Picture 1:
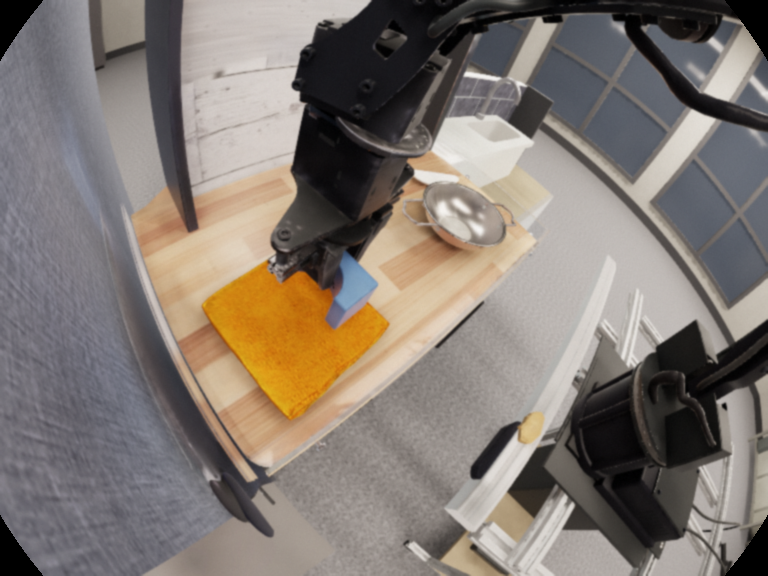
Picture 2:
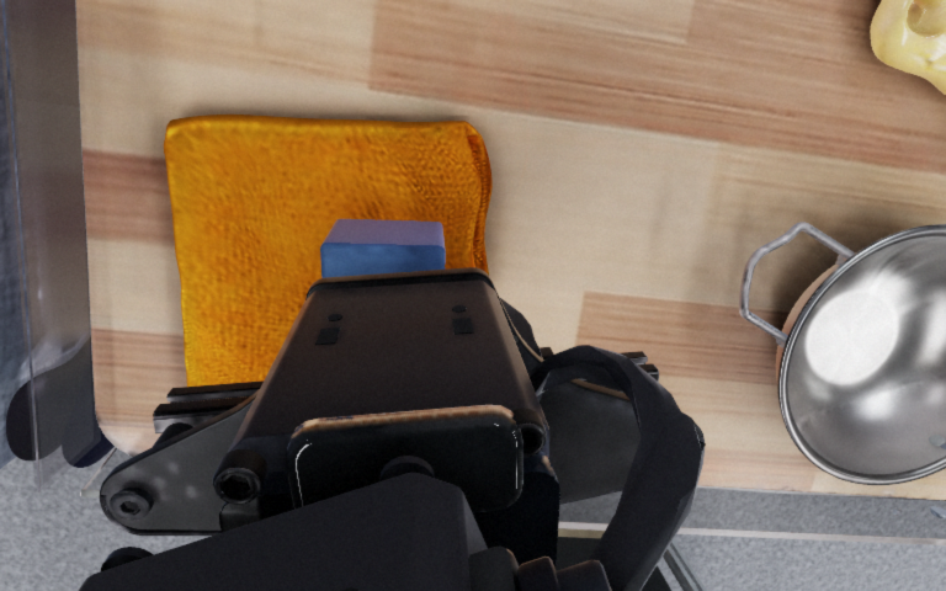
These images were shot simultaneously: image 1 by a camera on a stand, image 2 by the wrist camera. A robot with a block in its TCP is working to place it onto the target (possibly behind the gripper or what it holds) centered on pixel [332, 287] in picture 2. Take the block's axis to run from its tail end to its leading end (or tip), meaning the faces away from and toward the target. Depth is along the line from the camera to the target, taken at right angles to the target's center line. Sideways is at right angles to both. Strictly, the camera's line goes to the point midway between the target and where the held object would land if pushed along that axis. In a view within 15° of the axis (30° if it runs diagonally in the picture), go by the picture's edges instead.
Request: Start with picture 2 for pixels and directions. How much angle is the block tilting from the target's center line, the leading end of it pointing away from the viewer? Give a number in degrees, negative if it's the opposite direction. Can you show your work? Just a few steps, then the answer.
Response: If it were straight, the block would be seen about 17° from end-on
It's seen about 22° from end-on
Its tail end leans 22 - 17 = 5° away from the viewer, so its leading end points toward the viewer
So: -5
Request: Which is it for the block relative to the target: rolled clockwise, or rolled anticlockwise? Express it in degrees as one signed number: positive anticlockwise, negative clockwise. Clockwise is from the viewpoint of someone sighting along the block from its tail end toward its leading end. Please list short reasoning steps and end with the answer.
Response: Across its leading end, its midline runs from [338, 316] to [439, 316]
Matched to the target, that would run from [338, 317] to [439, 315]
So it's rolled about 2° clockwise
So: -2
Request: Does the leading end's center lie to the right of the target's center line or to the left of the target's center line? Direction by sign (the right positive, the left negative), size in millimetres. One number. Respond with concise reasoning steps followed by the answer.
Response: Leading end at [389, 316], target at [332, 287]
Gap along the axis ≈ 22.6 mm
Pushed straight on, it lands at [393, 297]
Its miss has a component of 60.2 px to the right
Scale that way ≈ 3.0 px/mm
Offset = 60.2 / 3.0 = 20.1 mm
So: 20.1
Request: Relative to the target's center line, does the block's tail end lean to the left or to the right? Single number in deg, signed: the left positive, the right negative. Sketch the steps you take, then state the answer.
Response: Leading end at [389, 316]
10 mm back along its center line: [388, 329]
If it were straight, that would be at [387, 326]
The difference has a component of 1.3 px to the right
At about 3.54 px/mm, that's 1.3 / 3.54 = 0.4 mm
Its tail end leans asin(0.4 / 10) = 2° that way, so its leading end points to the left
So: -2
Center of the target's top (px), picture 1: [293, 315]
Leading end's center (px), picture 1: [320, 286]
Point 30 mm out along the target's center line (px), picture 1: [294, 292]
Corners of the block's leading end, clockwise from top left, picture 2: [334, 217], [442, 220], [437, 402], [341, 403]
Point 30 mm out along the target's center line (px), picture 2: [316, 312]
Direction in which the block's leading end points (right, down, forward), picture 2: [-0.10, -0.33, 0.94]
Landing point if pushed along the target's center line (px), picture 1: [317, 303]
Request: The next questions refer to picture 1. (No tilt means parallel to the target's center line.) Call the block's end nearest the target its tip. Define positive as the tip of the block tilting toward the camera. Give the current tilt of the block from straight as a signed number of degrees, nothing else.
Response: -3
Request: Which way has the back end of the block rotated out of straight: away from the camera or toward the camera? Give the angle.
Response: Toward the camera, 3°
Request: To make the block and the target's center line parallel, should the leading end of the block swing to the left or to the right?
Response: Right
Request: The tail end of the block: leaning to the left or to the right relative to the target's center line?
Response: Right
